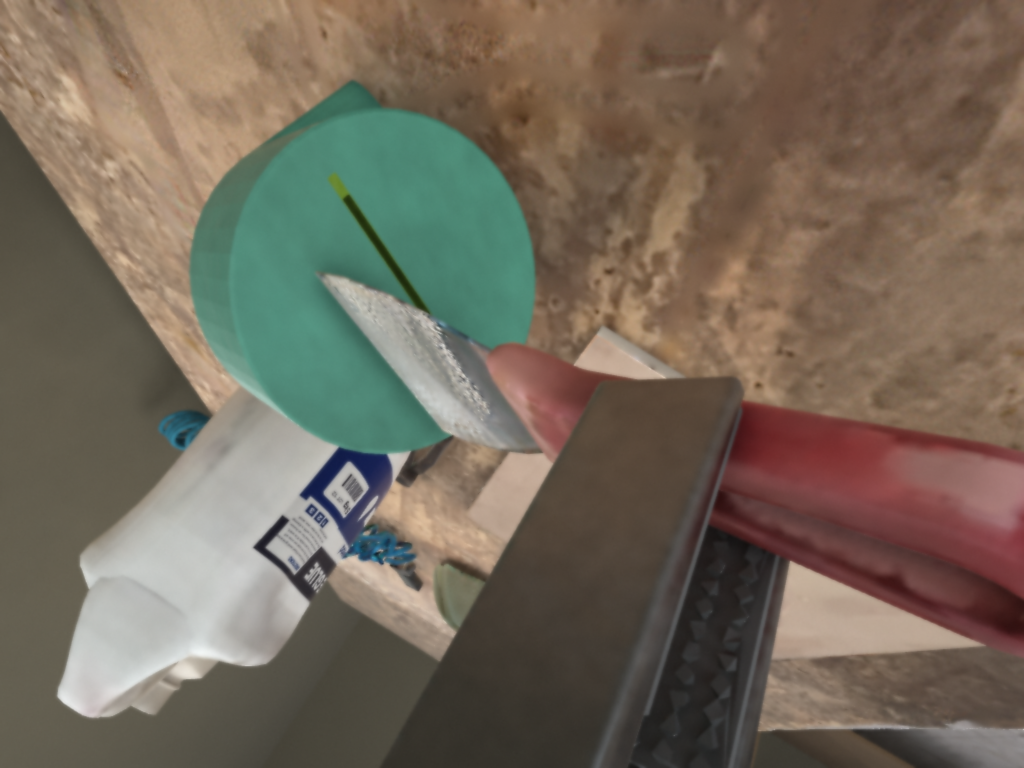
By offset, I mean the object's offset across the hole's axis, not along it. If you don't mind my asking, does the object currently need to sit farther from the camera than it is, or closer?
farther
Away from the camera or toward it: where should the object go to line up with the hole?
Away from it
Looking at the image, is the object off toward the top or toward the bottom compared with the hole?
It's off toward the bottom of the image.
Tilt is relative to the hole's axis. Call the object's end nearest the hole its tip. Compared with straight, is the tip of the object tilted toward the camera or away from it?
The tip is tilted 3° away from the camera.
